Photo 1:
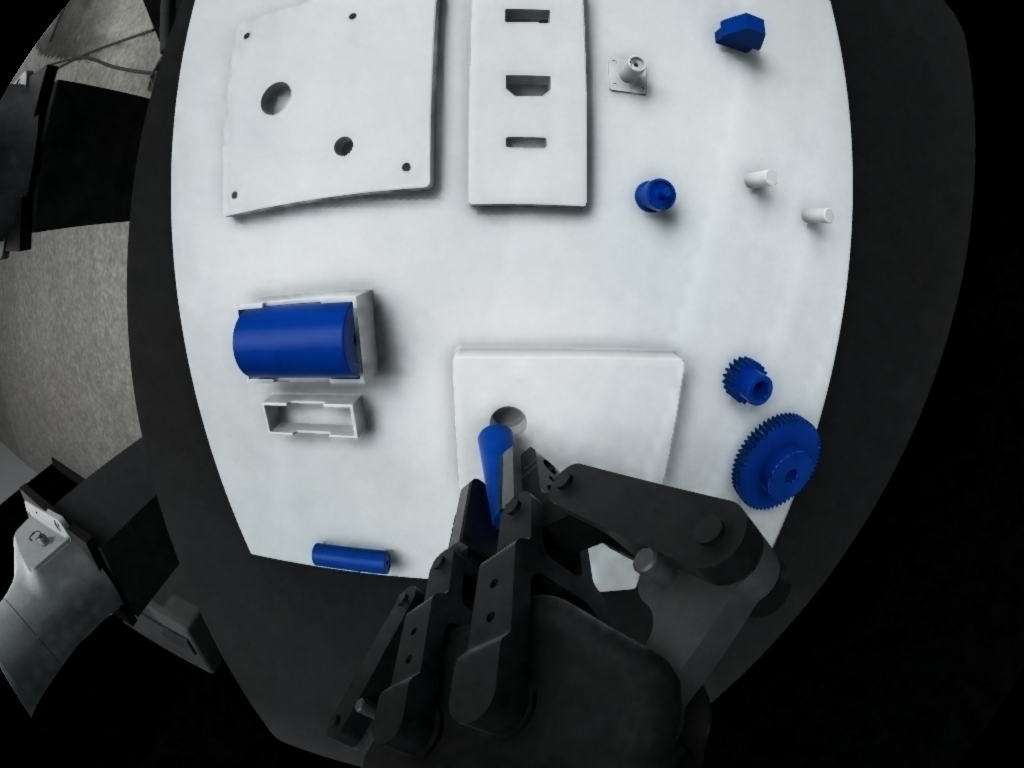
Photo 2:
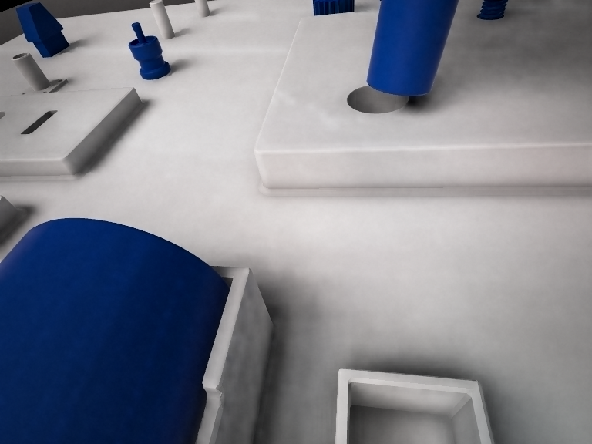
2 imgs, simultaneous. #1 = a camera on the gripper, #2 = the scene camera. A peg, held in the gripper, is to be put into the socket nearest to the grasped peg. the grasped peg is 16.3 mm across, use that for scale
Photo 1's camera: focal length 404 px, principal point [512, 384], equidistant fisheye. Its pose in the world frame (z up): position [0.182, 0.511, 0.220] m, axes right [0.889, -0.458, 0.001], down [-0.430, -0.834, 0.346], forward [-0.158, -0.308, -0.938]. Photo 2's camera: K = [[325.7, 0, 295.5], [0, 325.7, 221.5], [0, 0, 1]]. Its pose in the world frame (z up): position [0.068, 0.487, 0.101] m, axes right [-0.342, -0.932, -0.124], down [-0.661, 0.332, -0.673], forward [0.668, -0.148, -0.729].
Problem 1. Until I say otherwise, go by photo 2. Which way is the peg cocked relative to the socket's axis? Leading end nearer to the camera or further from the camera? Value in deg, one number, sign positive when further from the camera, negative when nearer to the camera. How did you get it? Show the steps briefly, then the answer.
If it were straight, the peg would be seen about 64° from end-on
It's seen about 76° from end-on
Its rear end leans 76 - 64 = 12° further from the camera, so its leading end points nearer to the camera
Final answer: -12
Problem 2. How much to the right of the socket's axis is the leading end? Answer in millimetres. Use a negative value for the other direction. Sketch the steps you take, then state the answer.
Leading end at [398, 86], socket at [377, 97]
Gap along the axis ≈ 5.6 mm
Pushed straight in, it lands at [395, 106]
Its miss has a component of 19.2 px to the right
Scale that way ≈ 3.75 px/mm
Offset = 19.2 / 3.75 = 5.1 mm
Final answer: +5.1
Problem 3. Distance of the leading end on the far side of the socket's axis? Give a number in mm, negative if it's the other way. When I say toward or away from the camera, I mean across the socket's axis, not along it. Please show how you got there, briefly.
Photo 2: leading end at [398, 86], socket at [377, 97]
Photo 1: leading end at [495, 438], socket at [508, 423]
Let g be the gap along the axis, d the offset away from photo 2's camera, and s the offset to the right in photo 2
s ≈ 5.1 mm
In photo 2 it looks 2.6 mm out along the axis: 0.89 g + 0.46 d - 0.01 s = 2.6
In photo 1 it looks -5.6 mm across the axis (right is positive): 1.0 d - 0.08 s = -5.6
Solving: g = 5.7 mm, d = -5.2 mm
Final answer: -5.2
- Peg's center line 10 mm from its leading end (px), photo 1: [499, 452]
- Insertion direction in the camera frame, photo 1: [0.00, -0.35, 0.94]
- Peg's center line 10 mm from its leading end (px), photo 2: [408, 42]
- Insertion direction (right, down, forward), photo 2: [0.12, 0.67, 0.73]
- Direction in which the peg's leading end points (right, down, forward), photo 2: [-0.06, 0.78, 0.62]
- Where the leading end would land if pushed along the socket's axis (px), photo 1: [496, 432]
